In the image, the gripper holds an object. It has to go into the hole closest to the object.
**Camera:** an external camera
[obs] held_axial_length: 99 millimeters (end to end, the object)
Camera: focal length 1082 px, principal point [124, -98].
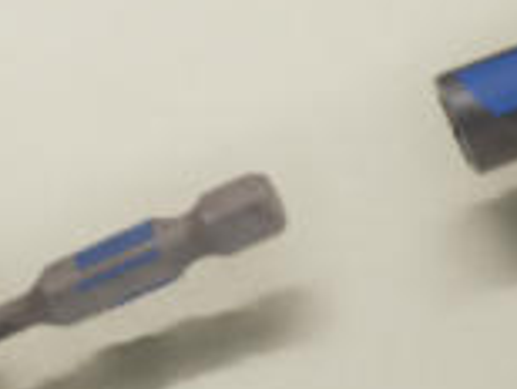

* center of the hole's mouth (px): [454, 126]
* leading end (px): [275, 198]
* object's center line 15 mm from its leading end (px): [145, 257]
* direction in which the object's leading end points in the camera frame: [0.87, -0.46, -0.19]
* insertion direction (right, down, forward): [0.92, -0.38, -0.13]
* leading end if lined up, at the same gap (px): [273, 192]
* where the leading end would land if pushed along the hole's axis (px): [456, 132]

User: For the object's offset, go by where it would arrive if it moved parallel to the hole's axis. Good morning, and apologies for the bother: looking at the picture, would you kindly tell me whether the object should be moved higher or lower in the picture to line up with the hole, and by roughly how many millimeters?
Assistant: Higher, by 0.6 mm

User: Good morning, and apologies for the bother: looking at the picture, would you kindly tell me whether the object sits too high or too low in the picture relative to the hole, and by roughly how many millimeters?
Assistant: Too low, by 0.6 mm

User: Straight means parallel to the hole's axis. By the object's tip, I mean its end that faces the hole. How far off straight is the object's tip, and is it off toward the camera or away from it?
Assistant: 4°, toward the camera

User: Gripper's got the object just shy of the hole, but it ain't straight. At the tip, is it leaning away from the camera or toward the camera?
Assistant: Toward

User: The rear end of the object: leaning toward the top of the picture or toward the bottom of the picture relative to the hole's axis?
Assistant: down

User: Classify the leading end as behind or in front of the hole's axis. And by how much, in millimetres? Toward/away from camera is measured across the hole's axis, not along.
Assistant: Unclear from this view: somewhere between 3.0 mm in front and 19.0 mm behind. A closer look or another angle would help.
